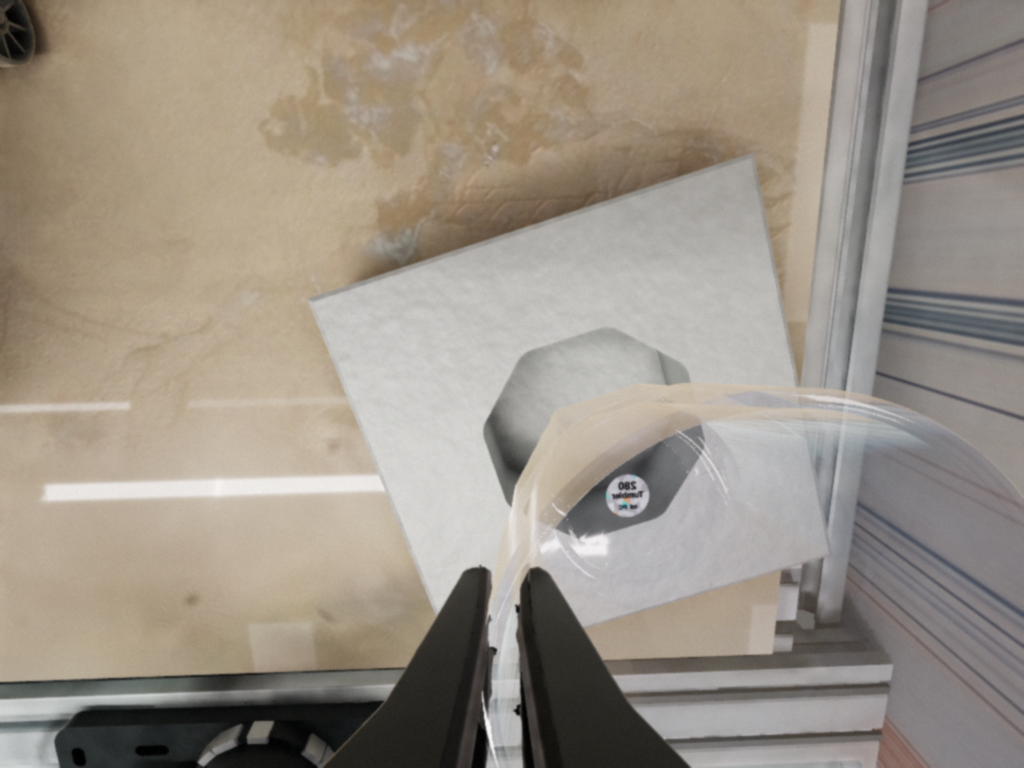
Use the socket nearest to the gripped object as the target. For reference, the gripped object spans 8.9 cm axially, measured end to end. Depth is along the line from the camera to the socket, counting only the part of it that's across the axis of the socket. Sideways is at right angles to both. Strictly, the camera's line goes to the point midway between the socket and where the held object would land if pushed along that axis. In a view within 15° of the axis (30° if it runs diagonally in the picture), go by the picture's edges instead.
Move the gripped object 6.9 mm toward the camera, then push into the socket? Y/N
No. Swing the gripped object's tail end 4° left and 6° away from the camera, pivoting on its leading end. Then make that move, and guide it straight in.
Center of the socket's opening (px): (595, 438)
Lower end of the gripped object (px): (624, 492)
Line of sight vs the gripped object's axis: 22°
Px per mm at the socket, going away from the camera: 2.7
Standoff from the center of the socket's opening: 31.1 mm
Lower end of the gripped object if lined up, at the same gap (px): (614, 473)
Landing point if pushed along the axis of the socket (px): (604, 454)
